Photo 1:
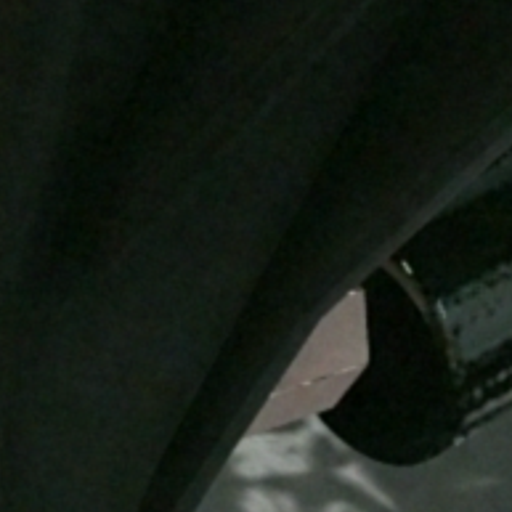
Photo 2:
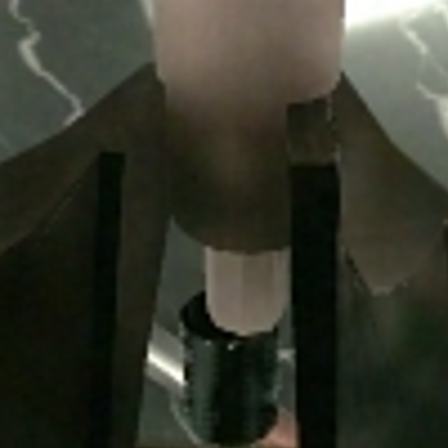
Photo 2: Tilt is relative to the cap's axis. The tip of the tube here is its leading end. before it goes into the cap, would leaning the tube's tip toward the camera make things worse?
no

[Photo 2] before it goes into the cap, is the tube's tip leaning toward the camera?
no

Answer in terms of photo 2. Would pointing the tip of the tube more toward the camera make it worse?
No

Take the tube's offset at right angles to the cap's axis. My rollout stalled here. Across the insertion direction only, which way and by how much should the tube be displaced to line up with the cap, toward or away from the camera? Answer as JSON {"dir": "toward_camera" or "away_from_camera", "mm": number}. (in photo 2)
{"dir": "away_from_camera", "mm": 3.2}

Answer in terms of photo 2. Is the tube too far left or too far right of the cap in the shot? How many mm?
Right, 2.6 mm
